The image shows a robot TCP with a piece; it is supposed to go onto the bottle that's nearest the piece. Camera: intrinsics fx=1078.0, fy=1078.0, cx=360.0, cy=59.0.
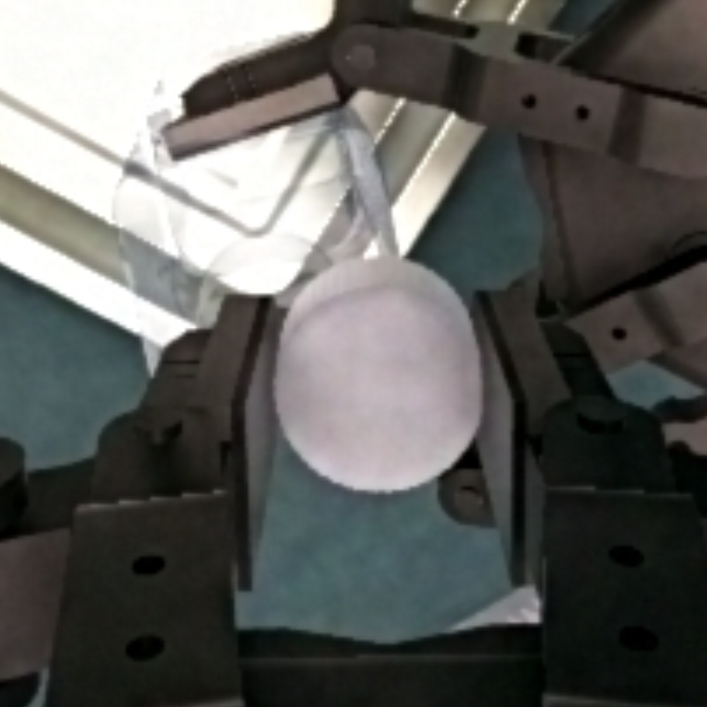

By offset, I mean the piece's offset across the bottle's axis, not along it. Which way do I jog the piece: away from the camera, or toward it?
toward

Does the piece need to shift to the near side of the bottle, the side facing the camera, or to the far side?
near

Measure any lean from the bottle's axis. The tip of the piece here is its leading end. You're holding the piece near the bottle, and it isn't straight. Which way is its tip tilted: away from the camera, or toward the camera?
away

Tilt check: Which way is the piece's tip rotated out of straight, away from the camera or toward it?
The tip is rotated 4° away from the camera.

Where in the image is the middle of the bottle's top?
(270, 295)

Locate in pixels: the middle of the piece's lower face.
(378, 351)

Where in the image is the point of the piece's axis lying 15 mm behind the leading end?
(380, 391)

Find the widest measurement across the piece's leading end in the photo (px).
197 px

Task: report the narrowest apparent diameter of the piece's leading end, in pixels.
191 px

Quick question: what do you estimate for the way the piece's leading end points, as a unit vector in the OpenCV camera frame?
[0.00, -0.09, 1.00]

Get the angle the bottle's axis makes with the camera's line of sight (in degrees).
21°

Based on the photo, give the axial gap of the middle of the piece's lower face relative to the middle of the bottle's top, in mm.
23.1 mm

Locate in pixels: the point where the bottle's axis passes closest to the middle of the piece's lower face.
(276, 351)

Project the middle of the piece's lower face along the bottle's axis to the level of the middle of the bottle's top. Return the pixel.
(359, 295)
